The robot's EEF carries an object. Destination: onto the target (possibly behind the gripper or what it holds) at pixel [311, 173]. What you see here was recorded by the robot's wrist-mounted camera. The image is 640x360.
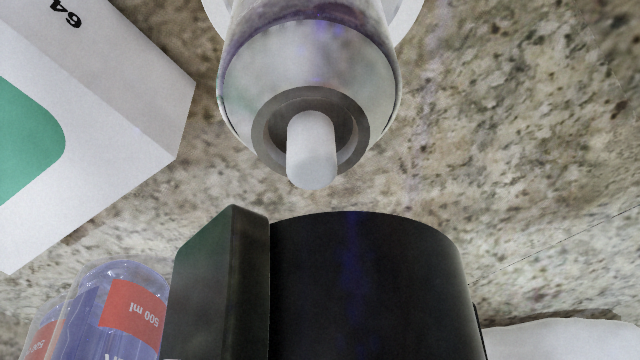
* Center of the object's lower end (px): (336, 279)
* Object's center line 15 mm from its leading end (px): (341, 351)
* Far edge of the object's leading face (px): (336, 326)
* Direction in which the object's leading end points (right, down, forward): [-0.05, -0.79, 0.61]
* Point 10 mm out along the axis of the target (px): (312, 204)
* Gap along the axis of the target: 23.9 mm
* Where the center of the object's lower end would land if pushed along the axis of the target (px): (330, 199)
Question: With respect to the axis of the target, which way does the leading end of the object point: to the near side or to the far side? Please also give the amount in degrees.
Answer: Near side, 10°
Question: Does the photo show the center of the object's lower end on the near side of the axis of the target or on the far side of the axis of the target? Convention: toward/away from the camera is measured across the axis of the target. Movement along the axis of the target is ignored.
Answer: Far side
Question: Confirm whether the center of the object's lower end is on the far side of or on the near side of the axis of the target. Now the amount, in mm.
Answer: Far side, 8.4 mm
